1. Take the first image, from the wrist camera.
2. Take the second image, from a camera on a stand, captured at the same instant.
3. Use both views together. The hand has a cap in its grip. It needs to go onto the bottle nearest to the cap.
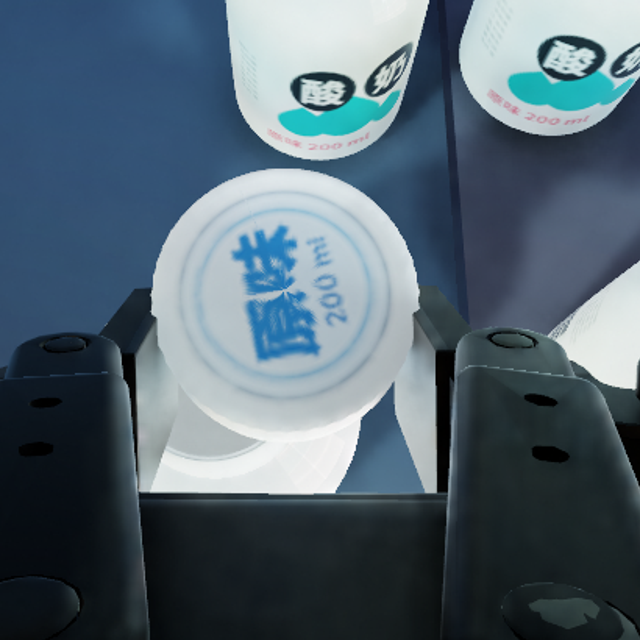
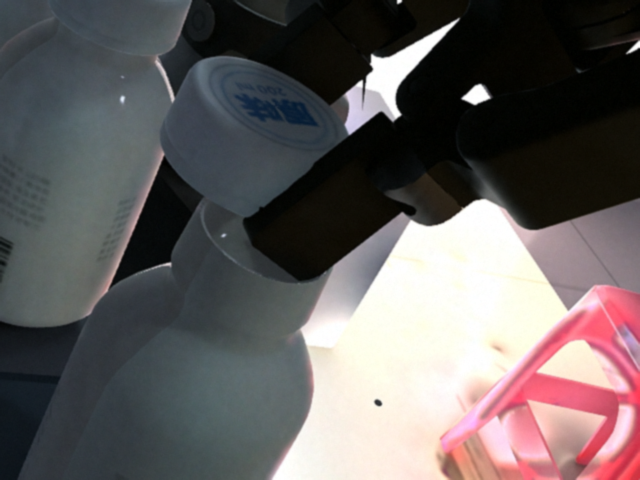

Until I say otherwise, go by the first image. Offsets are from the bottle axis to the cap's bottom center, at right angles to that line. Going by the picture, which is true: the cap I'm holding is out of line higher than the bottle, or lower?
higher
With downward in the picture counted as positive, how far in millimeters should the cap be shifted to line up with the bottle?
+6.3 mm
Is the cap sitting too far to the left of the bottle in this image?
No
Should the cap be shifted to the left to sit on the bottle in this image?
Yes
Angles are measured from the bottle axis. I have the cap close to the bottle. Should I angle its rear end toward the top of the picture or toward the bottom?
Top
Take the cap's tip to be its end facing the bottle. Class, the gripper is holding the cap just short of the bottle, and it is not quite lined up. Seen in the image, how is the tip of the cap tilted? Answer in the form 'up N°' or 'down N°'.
up 1.7°
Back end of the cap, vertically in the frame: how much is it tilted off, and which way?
1.7°, down
